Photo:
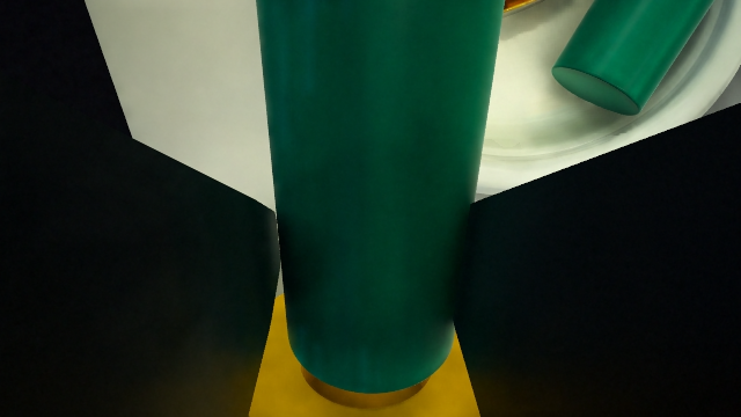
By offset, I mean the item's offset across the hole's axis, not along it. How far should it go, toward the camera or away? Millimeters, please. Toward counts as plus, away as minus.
-20.9 mm
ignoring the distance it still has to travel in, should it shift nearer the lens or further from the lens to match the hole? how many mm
further from the lens, 20.9 mm
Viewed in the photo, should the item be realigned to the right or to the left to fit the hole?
Left
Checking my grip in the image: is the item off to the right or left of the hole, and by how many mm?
Right, 0.7 mm
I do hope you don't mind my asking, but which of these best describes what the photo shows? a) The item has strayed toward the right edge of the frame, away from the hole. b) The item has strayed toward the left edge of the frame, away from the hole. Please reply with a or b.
a
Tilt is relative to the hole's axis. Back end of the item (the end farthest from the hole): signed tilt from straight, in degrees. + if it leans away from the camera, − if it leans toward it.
-5°
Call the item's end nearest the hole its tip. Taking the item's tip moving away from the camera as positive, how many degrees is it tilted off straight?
5°
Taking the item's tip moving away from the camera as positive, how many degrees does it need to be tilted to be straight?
-5°
